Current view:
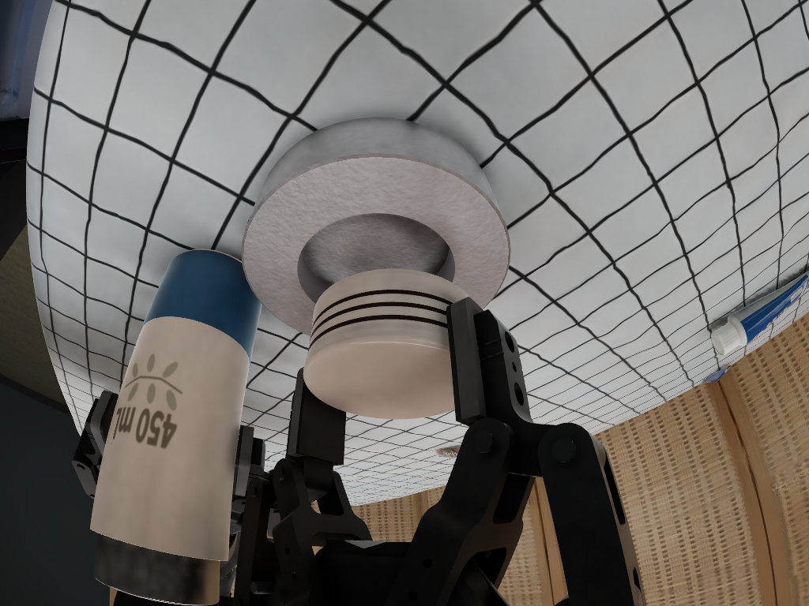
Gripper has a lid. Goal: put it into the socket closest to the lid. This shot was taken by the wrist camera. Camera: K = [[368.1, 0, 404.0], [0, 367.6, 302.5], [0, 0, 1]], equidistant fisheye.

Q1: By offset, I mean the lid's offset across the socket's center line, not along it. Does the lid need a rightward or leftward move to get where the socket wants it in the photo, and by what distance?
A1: Leftward, 7 mm

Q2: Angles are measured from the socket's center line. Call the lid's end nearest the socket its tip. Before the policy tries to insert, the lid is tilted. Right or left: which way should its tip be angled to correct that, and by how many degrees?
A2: Left, 4 degrees

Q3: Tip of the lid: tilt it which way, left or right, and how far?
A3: 4° to the left

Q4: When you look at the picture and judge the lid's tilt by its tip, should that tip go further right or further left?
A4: The tip should go further left.
